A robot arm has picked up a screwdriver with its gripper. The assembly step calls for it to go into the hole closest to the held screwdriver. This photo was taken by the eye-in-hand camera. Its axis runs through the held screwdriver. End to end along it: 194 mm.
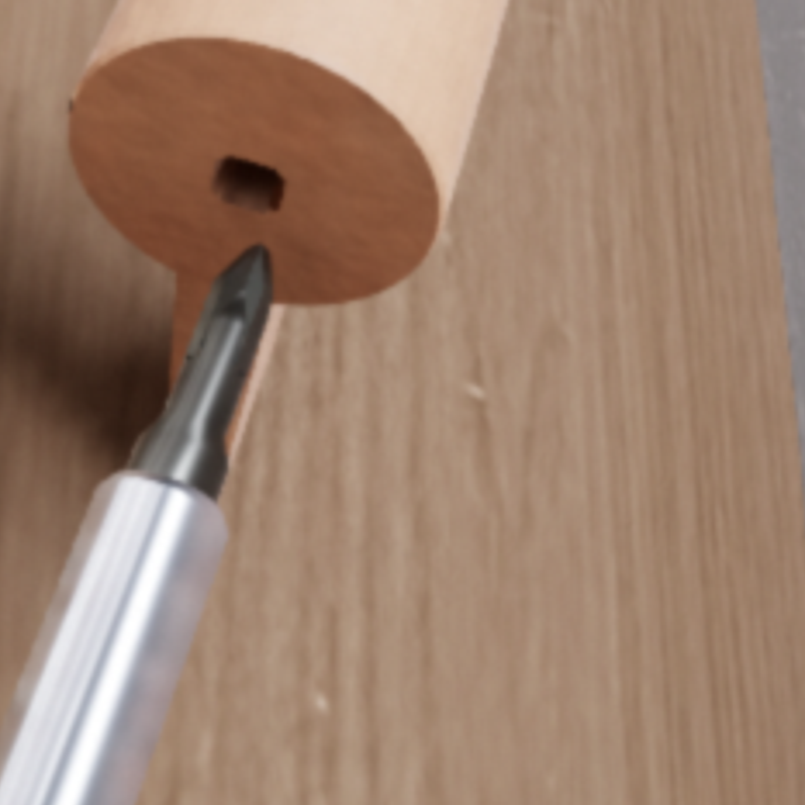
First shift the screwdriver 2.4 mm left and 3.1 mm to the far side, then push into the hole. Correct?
Not yet. Swing the screwdriver's rear end 4° to the near side, pivoting on its leading end. Then make that move, and guide it straight in.

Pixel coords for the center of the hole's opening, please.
x=247, y=185

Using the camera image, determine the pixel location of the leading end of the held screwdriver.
x=260, y=249

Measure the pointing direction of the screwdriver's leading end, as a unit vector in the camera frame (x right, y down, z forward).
[0.35, -0.84, 0.41]

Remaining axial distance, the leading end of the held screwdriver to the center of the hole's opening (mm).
7.1 mm

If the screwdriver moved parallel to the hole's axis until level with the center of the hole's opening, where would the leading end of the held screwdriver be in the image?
x=289, y=170

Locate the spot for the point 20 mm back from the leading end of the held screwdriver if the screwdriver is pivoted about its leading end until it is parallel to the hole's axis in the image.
x=165, y=507
